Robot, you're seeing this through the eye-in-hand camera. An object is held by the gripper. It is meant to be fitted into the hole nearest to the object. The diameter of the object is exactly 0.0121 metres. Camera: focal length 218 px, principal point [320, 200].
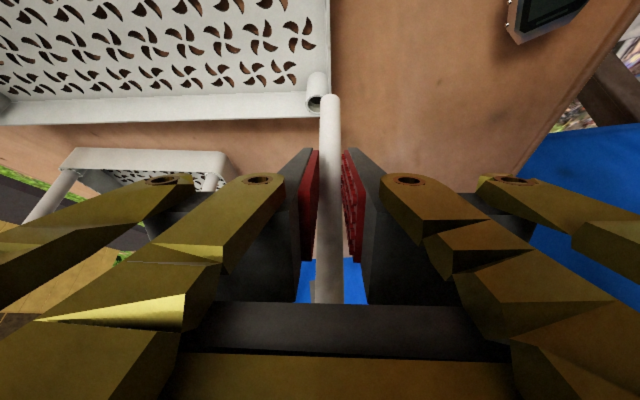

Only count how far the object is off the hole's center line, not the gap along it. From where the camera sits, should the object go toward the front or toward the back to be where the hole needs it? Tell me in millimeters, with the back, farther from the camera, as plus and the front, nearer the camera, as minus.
+10 mm
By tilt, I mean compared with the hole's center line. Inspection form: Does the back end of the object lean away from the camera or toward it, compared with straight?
The back end leans 6° away from the camera.
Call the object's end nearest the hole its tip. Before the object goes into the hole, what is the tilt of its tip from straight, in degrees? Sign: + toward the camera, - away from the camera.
+6°
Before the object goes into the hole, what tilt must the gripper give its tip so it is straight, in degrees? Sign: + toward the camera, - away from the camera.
-6°
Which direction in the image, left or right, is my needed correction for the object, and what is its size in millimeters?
Left, 8 mm
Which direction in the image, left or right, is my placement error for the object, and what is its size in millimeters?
Right, 8 mm
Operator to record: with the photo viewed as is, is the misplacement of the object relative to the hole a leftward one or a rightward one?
Rightward
